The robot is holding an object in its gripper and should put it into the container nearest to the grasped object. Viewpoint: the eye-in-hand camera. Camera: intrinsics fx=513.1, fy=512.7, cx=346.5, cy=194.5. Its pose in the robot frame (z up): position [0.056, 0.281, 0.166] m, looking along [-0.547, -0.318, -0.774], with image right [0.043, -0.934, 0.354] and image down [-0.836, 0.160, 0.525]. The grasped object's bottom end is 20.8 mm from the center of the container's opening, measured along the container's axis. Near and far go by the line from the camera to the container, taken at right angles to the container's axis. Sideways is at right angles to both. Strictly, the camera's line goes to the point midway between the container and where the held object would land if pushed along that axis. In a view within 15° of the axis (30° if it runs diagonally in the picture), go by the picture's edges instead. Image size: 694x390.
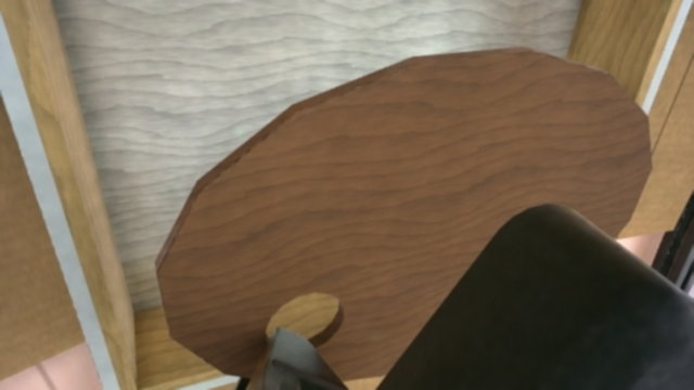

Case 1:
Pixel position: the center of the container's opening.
(401,185)

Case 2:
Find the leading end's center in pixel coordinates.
(437,232)

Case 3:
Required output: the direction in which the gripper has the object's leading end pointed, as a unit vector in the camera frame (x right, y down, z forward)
[-0.38, -0.52, 0.77]

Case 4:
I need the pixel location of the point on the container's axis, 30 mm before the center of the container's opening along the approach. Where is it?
(446,238)

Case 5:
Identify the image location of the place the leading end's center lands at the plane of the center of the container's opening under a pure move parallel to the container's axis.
(407,197)

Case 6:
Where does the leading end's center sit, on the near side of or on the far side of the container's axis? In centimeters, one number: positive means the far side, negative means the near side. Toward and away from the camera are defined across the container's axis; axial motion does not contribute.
0.6

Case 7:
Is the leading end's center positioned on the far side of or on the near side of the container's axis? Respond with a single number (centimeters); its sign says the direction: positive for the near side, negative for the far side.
-0.6

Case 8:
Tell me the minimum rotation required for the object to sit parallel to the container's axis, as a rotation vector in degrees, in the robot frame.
[-1, 0, 0]

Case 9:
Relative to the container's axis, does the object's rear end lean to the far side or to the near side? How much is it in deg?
far side, 1°

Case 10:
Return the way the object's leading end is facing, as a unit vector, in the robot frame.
[0.00, 0.02, -1.00]

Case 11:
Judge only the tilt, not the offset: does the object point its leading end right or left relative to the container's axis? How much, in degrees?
left, 1°

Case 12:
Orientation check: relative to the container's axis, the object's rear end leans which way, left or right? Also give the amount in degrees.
right, 1°

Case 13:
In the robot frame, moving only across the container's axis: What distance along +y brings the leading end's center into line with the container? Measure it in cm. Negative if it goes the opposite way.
0.3
